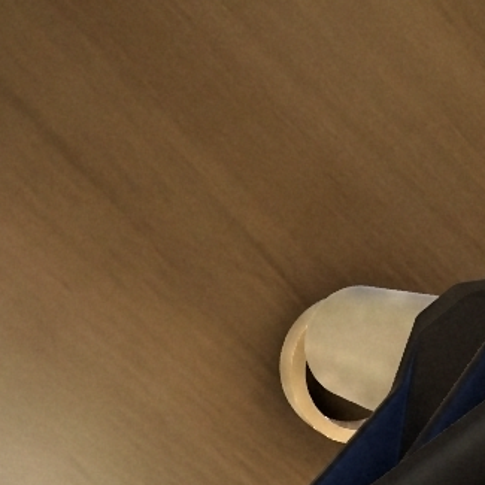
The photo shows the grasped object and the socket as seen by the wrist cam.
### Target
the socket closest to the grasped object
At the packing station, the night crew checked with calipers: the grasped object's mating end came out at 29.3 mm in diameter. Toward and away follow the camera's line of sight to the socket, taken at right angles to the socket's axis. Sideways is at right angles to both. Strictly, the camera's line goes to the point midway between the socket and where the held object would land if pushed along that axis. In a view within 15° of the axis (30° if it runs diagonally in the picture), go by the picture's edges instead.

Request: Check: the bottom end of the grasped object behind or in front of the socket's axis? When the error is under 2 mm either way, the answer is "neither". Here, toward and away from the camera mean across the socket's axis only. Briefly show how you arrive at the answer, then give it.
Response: Leading end at (358, 341), socket at (365, 370)
Gap along the axis ≈ 6.6 mm
Pushed straight in, it lands at (351, 339)
Its miss has a component of 24.7 px toward the viewer
Scale that way ≈ 3.59 px/mm
Offset = 24.7 / 3.59 = 6.9 mm
Answer: In front
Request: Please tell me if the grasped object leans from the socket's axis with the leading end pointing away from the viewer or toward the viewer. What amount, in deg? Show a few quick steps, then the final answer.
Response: Leading end at (358, 341)
20 mm back along its center line: (387, 351)
If it were straight, that would be at (381, 349)
The difference has a component of 6.5 px away from the viewer
At about 3.96 px/mm, that's 6.5 / 3.96 = 1.6 mm
Its tail end leans asin(1.6 / 20) = 5° that way, so its leading end points toward the viewer
Answer: Toward, 5°
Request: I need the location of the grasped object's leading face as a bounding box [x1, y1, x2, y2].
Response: [304, 285, 409, 397]
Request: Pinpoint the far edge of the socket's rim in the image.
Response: (419, 390)
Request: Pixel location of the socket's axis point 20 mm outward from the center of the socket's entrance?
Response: (388, 380)
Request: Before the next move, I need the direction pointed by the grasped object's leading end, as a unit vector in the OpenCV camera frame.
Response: [-0.44, -0.09, 0.89]
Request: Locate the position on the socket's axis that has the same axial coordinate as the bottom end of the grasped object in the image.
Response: (373, 373)
